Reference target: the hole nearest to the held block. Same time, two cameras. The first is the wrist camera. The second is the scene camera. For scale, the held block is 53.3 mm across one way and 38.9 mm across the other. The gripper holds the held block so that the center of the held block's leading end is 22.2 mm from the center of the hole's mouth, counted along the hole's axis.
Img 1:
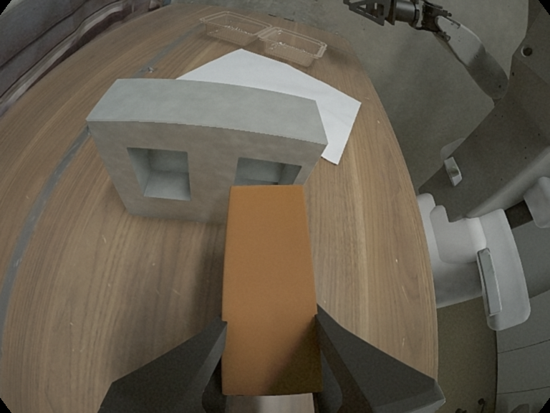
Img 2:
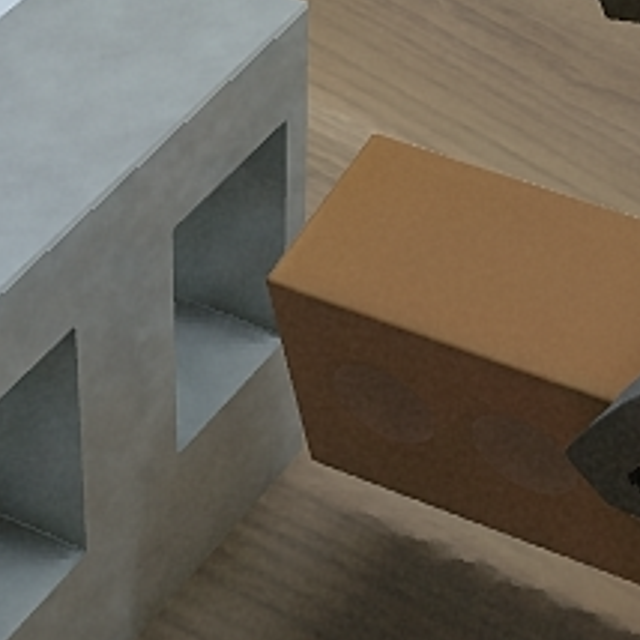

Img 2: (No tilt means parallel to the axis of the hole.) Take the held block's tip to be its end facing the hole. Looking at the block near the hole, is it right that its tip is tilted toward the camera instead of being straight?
No
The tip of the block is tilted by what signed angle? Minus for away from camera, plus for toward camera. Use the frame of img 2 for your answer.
-3°
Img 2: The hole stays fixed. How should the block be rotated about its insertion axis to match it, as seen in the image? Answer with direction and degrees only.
clockwise 14 degrees
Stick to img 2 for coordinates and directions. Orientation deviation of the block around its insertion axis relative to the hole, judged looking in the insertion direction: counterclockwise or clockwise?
counterclockwise
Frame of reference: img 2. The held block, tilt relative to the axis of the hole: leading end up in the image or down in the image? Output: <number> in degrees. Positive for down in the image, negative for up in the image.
+1
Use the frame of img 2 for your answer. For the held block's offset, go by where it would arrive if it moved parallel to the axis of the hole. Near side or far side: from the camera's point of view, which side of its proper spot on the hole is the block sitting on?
Near side
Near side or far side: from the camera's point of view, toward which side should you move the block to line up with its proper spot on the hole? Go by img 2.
Far side
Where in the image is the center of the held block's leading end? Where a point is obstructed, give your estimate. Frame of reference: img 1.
(267, 211)
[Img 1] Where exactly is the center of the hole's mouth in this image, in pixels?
(262, 187)
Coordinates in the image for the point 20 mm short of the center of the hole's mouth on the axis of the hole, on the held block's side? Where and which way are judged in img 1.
(262, 212)
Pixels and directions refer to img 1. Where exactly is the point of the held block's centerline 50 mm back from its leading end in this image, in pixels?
(269, 291)
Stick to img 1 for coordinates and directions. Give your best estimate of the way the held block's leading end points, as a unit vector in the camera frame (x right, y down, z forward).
[-0.04, -0.83, 0.56]
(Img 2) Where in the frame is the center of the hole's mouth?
(231, 287)
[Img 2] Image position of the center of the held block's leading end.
(339, 297)
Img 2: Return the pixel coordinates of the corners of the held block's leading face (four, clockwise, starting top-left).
(370, 128), (408, 314), (309, 462), (262, 279)
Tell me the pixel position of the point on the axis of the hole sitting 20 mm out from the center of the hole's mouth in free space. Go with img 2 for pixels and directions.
(323, 322)
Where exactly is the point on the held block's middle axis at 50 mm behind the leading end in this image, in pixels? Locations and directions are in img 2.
(581, 381)
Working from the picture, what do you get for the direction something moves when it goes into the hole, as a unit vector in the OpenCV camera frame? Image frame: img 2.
[-0.87, -0.31, 0.37]
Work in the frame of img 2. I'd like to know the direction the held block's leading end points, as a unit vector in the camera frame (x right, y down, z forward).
[-0.87, -0.28, 0.41]
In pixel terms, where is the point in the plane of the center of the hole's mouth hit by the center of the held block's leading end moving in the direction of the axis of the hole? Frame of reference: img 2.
(236, 258)
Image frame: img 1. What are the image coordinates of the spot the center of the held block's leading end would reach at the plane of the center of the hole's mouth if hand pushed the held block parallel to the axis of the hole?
(266, 182)
